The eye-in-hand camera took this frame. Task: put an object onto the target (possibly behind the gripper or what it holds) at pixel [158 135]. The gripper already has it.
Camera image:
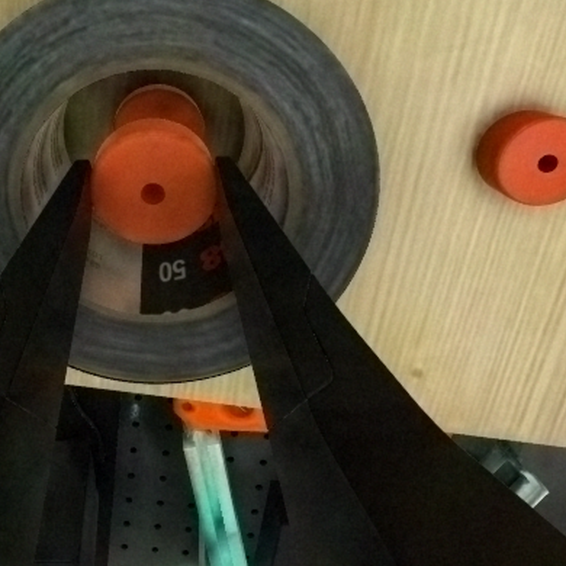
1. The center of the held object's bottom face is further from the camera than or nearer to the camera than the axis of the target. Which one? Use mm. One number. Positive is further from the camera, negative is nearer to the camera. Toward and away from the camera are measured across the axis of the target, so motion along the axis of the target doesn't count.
-0.2
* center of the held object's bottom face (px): [153, 171]
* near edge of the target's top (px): [157, 90]
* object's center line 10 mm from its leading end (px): [153, 191]
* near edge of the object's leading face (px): [151, 116]
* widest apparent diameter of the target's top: 94 px
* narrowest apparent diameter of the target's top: 88 px
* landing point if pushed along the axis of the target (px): [153, 135]
